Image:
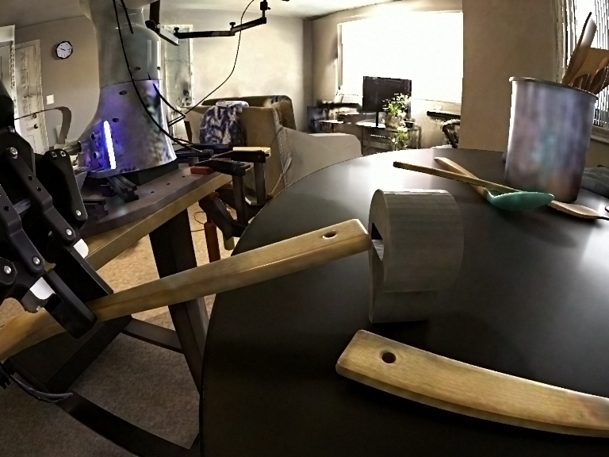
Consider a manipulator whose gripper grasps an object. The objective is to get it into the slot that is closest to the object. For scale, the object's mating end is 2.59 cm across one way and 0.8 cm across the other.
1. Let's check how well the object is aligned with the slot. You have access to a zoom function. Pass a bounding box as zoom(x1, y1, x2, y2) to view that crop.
zoom(150, 120, 450, 420)
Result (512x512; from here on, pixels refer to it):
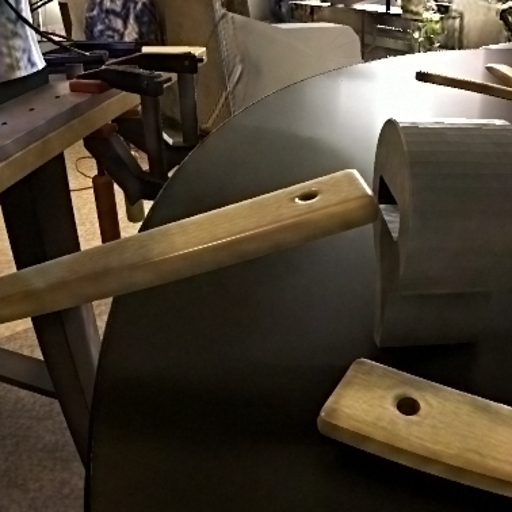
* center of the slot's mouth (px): (387,206)
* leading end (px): (369,191)
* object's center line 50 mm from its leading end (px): (192,247)
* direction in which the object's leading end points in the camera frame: [0.95, -0.30, -0.03]
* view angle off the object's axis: 81.2°
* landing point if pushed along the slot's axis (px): (387,191)
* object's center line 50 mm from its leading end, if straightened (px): (183,192)
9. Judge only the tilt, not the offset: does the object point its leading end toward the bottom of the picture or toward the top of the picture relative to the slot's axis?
up
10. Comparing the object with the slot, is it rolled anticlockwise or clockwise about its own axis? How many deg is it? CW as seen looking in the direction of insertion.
clockwise, 0.4°
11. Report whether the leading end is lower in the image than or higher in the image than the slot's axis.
higher
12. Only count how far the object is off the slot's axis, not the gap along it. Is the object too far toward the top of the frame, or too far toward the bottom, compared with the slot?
Too far toward the top
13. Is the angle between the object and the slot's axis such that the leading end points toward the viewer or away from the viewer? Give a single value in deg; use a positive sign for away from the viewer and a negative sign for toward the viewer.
-1.2
